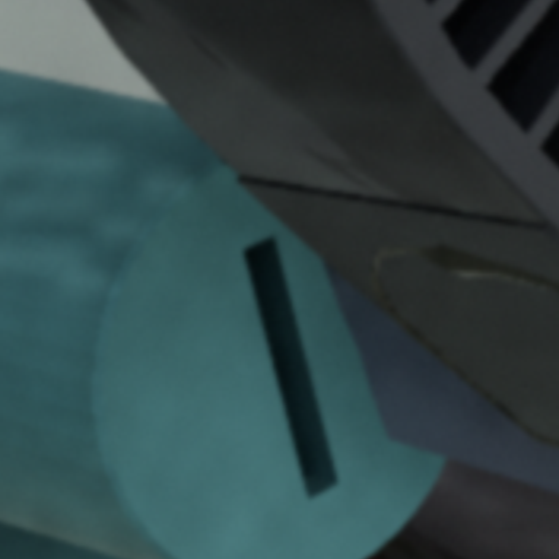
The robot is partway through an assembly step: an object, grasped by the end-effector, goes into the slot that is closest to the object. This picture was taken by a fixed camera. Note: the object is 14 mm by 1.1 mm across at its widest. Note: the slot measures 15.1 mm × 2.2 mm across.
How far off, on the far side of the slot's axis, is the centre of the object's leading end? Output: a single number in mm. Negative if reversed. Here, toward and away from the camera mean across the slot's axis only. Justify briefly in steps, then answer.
Leading end at (353, 322), slot at (291, 368)
Gap along the axis ≈ 13.7 mm
Pushed straight in, it lands at (205, 286)
Its miss has a component of 103.1 px to the near side
Scale that way ≈ 14.71 px/mm
Offset = 103.1 / 14.71 = 7.0 mm
So: -7.0

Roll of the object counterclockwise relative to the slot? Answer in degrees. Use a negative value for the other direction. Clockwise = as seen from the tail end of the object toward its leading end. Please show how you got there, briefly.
Across its leading end, its midline runs from (311, 209) to (396, 433)
Matched to the slot, that would run from (325, 201) to (382, 442)
So it's rolled about 8° counterclockwise
So: 8

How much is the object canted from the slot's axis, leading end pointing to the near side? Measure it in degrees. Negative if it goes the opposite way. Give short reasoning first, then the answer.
Leading end at (353, 322)
10 mm back along its center line: (468, 356)
If it were straight, that would be at (468, 351)
The difference has a component of 2.1 px to the far side
At about 15.17 px/mm, that's 2.1 / 15.17 = 0.1 mm
Its tail end leans asin(0.1 / 10) = 1° that way, so its leading end points to the near side
So: 1

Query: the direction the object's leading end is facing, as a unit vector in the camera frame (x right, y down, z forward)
[-0.61, -0.22, 0.76]

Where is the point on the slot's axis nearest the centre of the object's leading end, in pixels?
(440, 406)
